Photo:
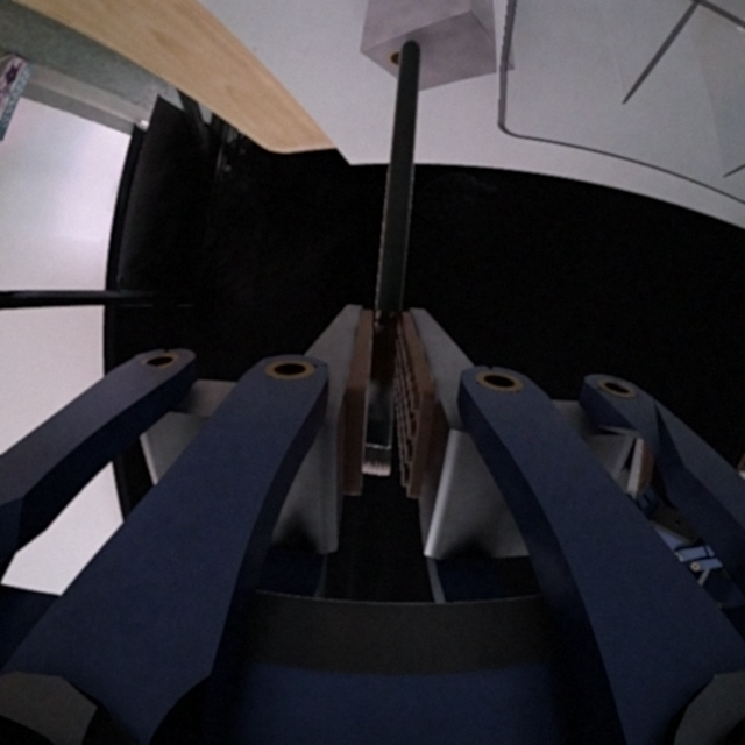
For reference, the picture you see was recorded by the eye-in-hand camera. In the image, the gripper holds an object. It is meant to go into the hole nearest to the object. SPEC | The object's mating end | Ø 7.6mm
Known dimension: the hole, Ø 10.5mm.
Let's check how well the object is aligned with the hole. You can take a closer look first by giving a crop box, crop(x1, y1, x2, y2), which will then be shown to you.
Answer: crop(350, 0, 470, 120)
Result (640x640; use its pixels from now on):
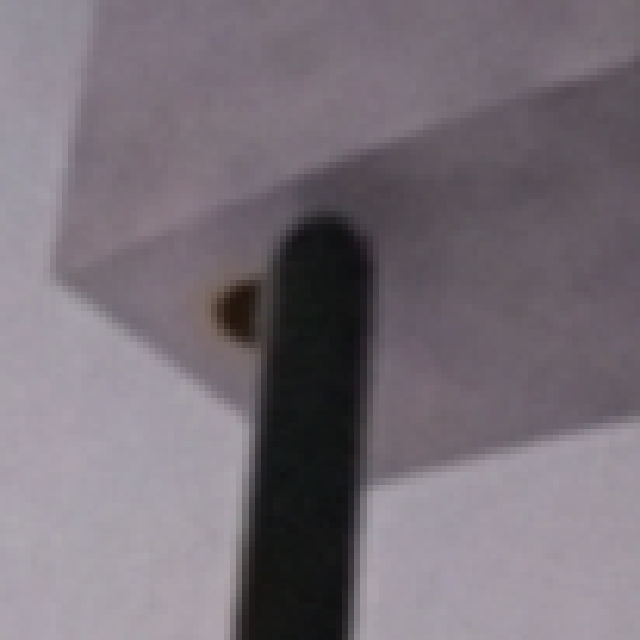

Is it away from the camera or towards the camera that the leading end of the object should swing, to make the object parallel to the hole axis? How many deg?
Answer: Towards, 2°

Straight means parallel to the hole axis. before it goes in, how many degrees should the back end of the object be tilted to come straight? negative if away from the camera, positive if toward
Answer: -2°

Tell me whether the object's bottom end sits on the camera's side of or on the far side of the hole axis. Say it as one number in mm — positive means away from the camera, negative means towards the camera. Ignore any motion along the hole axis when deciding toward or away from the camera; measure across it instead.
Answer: -14

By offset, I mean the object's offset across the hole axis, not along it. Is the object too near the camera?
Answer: Yes

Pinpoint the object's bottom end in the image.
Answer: [327, 218]

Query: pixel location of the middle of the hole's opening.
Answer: [284, 316]

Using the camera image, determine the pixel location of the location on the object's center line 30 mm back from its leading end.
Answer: [301, 532]

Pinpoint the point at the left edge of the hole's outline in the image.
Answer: [212, 310]

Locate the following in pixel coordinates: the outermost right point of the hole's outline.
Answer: [356, 323]

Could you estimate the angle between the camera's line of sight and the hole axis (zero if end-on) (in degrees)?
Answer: 50°

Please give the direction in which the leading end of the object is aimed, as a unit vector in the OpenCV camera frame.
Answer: [0.09, -0.99, -0.12]

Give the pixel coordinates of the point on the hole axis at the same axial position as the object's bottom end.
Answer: [283, 330]

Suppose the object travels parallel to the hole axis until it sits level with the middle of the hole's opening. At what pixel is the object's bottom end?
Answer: [328, 204]

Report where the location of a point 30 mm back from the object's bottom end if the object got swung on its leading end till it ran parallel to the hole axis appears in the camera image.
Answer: [300, 543]
